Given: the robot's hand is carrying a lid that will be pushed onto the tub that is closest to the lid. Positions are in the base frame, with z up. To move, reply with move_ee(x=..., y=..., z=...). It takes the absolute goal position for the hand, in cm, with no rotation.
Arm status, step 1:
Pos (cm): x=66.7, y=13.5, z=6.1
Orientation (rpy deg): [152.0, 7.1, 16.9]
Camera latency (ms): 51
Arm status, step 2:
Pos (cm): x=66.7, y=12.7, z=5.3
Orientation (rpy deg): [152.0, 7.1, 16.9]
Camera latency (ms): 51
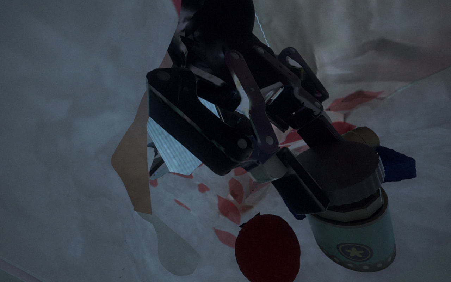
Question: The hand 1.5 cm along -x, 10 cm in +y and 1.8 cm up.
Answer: move_ee(x=65.2, y=22.7, z=7.1)
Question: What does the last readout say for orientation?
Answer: [152.0, 7.1, 16.9]
